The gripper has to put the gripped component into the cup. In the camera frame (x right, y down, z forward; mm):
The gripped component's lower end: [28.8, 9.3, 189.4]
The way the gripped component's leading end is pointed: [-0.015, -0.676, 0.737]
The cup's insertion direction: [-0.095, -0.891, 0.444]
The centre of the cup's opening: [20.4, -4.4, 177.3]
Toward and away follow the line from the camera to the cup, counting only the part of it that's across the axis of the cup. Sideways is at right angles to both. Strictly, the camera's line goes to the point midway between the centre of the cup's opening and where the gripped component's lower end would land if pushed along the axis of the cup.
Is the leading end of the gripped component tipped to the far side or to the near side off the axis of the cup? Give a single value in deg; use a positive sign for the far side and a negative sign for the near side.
21
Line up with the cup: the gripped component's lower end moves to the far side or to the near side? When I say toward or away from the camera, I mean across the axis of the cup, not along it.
Near side
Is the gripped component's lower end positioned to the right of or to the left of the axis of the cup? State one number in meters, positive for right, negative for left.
0.004
